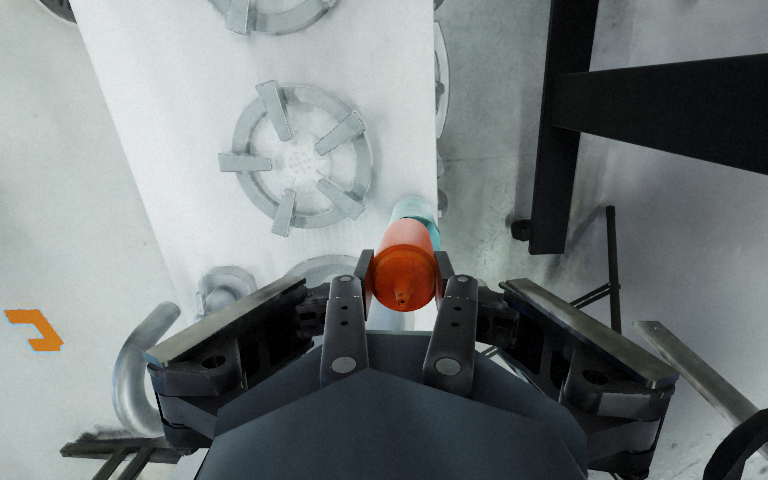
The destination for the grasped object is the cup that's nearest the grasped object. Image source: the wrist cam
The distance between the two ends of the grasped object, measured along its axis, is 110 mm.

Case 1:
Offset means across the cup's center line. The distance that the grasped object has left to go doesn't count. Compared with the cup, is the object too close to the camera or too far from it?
Too close
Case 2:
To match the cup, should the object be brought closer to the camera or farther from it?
Farther
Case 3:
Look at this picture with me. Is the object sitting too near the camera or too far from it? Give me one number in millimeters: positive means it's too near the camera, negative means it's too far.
+13.9 mm
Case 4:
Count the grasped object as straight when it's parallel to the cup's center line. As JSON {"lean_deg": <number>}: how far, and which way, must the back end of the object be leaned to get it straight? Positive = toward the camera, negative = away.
{"lean_deg": -11}
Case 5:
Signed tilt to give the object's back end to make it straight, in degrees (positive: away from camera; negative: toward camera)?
+11°
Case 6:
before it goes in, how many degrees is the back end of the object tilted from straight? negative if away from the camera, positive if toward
+11°
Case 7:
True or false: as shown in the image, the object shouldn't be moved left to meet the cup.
True
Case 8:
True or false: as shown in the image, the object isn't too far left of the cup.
False
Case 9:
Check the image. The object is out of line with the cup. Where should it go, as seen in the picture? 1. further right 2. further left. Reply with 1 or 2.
1
